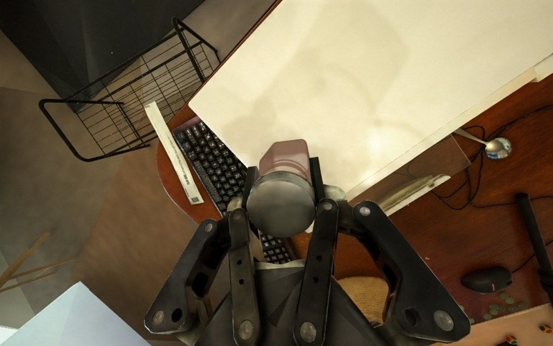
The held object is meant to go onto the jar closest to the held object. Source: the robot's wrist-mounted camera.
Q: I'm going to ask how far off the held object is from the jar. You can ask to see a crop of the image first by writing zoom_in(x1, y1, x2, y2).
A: zoom_in(220, 120, 340, 240)
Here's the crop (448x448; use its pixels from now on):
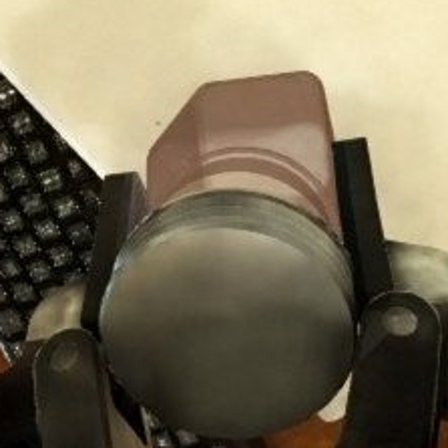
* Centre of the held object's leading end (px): (234, 300)
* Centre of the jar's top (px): (236, 267)
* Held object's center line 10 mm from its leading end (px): (229, 335)
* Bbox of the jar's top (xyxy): [140, 172, 334, 353]
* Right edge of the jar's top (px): (335, 276)
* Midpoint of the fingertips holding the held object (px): (240, 176)
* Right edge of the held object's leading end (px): (360, 314)
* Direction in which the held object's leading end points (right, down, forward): [0.10, -0.43, 0.90]
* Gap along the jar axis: 10.6 mm
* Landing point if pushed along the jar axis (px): (236, 275)
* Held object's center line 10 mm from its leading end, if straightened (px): (231, 328)
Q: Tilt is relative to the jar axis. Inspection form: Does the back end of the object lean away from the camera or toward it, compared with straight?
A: The back end leans 7.2° away from the camera.
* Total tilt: 7.3°
